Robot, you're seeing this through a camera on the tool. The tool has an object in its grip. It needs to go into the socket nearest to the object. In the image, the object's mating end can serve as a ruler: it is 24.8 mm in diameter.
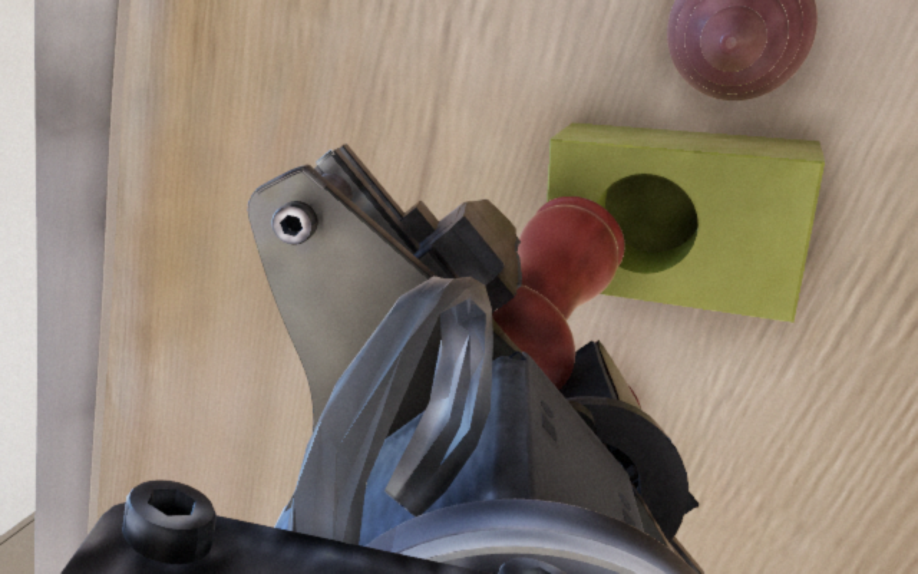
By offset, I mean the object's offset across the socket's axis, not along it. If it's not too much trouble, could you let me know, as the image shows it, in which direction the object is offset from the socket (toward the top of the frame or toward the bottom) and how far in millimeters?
Toward the bottom of the frame, 2.5 mm

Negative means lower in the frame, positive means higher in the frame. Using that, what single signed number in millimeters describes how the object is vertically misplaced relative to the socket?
-2.5 mm

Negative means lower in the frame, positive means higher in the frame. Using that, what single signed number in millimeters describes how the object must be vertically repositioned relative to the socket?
+2.5 mm

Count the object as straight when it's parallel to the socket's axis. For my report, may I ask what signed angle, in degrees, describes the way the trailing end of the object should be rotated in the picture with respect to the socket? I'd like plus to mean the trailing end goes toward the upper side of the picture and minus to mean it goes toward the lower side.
+11.4°

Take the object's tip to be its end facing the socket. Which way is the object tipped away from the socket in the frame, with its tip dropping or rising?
rising

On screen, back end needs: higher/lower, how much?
Higher, 11.4°

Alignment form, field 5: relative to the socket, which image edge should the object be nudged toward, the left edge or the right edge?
Right edge

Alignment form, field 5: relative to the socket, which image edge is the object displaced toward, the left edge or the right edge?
Left edge

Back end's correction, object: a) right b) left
a

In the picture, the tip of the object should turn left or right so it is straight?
left

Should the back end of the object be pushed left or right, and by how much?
Right, 4.9°
